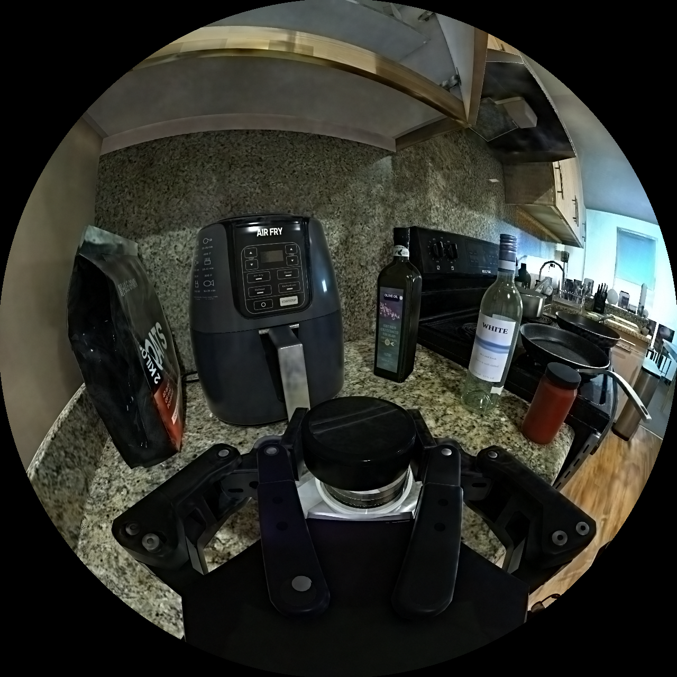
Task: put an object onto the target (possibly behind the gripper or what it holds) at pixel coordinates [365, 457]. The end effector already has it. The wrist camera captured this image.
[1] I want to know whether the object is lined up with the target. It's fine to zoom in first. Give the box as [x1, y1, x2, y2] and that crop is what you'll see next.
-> [260, 370, 440, 550]
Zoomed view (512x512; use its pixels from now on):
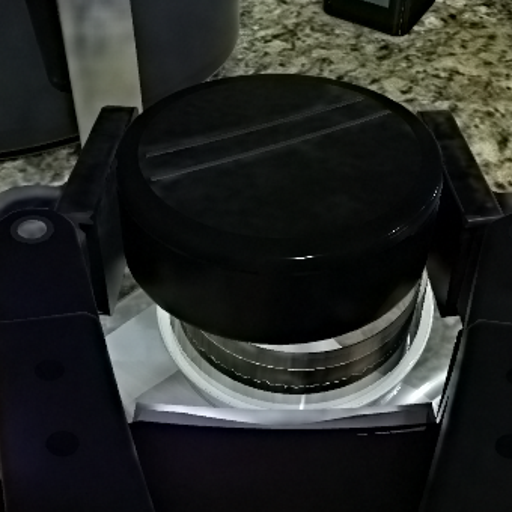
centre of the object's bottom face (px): (276,232)
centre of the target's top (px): (300,249)
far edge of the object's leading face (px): (284,149)
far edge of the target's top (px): (305,162)
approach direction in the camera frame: [0.02, 0.93, 0.37]
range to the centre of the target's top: 12.9 cm
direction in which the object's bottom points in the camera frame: [0.01, 0.97, 0.24]
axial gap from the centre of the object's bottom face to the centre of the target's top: 5.4 mm
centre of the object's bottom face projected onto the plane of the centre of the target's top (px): (275,250)
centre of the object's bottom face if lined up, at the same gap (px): (302,231)
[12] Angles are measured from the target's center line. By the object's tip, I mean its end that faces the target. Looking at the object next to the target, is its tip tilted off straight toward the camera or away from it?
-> Its tip is tilted off toward the camera.
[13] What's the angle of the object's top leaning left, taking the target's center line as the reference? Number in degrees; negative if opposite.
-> 0.6
